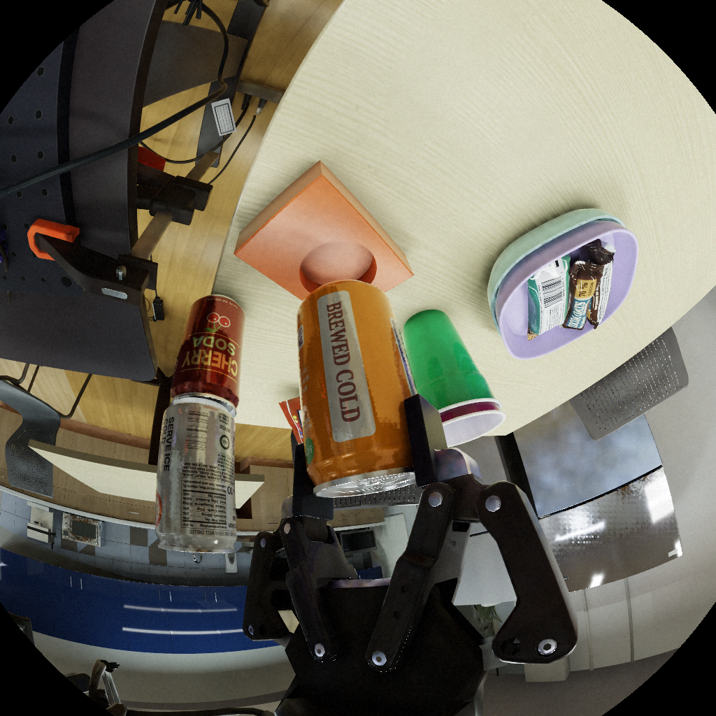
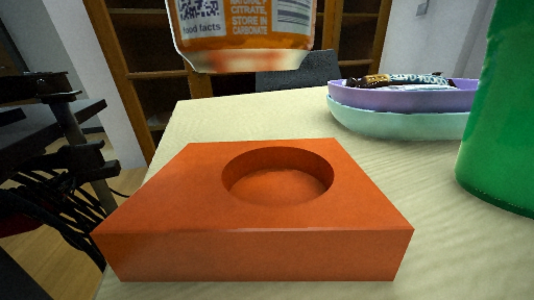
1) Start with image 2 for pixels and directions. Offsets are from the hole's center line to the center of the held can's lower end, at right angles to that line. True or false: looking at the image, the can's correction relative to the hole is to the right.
True

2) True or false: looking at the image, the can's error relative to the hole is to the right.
False

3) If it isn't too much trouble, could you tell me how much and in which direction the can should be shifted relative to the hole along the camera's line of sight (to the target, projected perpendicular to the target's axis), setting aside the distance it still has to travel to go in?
7 mm toward the camera

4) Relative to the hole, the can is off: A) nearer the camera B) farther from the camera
B

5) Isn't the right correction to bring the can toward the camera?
Yes

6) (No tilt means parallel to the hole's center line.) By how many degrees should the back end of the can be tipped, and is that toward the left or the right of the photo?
2°, toward the left.

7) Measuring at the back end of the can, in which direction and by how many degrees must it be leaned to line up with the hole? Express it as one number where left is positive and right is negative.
+2°
